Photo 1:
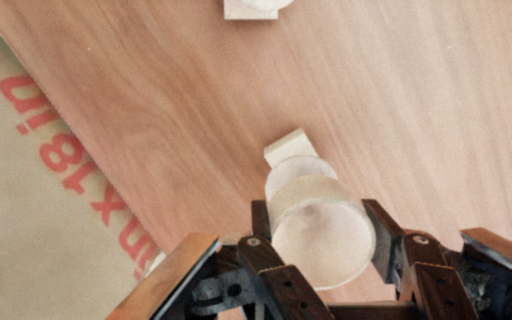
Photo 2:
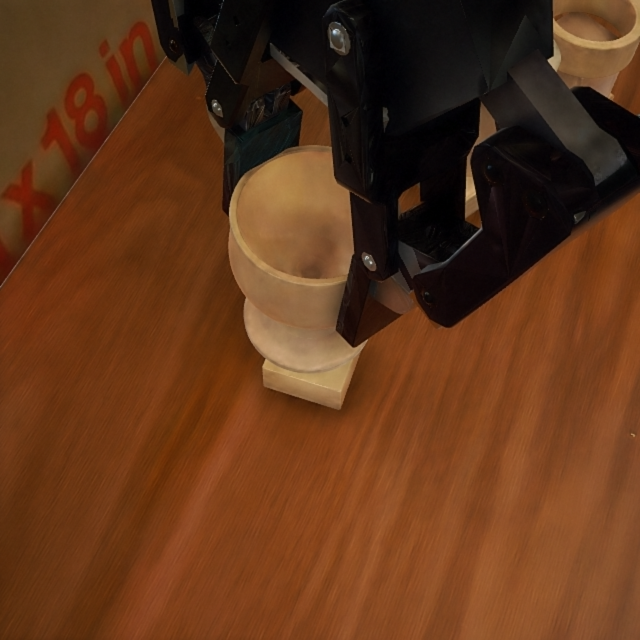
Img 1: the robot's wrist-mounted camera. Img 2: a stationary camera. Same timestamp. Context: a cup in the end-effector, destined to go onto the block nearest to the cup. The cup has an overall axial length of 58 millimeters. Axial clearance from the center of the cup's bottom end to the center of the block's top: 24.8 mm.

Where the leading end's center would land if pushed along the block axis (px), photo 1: (296, 169)
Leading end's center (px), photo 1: (301, 186)
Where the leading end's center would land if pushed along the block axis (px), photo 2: (307, 353)
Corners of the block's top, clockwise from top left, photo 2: (289, 298), (367, 322), (342, 392), (260, 367)
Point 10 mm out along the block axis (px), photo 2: (315, 330)
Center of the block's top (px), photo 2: (314, 344)
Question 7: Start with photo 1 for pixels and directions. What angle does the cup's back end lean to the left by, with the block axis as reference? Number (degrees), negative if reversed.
-1.4
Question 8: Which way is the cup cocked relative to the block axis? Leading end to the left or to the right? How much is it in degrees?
1.4 degrees left
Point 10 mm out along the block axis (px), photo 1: (296, 169)
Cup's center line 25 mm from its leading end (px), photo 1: (308, 208)
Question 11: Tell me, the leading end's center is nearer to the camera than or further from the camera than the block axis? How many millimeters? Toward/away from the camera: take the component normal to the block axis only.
5 mm further
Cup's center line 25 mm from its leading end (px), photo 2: (311, 276)
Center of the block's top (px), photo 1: (294, 163)
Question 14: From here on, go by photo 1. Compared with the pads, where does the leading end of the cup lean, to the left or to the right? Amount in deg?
0.1 degrees left
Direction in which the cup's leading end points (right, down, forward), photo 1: [-0.03, -0.37, 0.93]
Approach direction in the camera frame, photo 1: [0.00, -0.37, 0.93]
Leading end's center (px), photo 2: (308, 317)
